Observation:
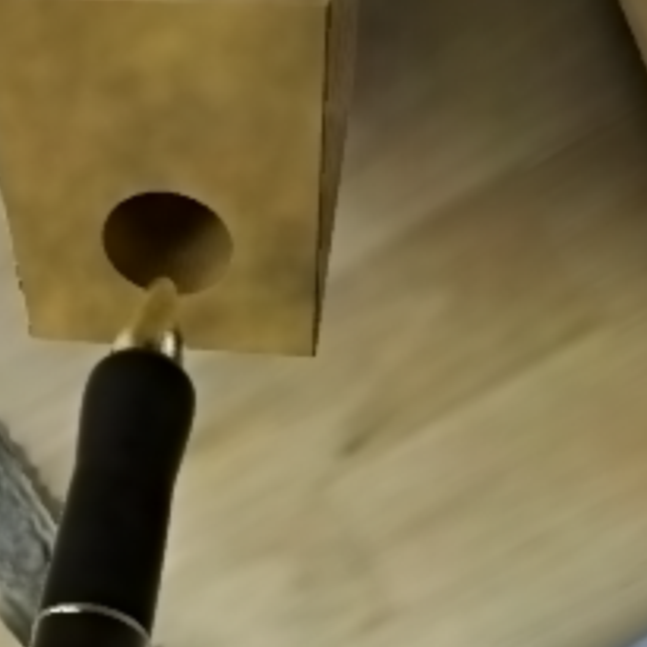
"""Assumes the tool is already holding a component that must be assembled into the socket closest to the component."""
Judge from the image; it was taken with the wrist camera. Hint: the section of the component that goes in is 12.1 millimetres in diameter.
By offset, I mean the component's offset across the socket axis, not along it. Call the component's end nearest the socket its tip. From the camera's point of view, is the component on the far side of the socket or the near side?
The near side
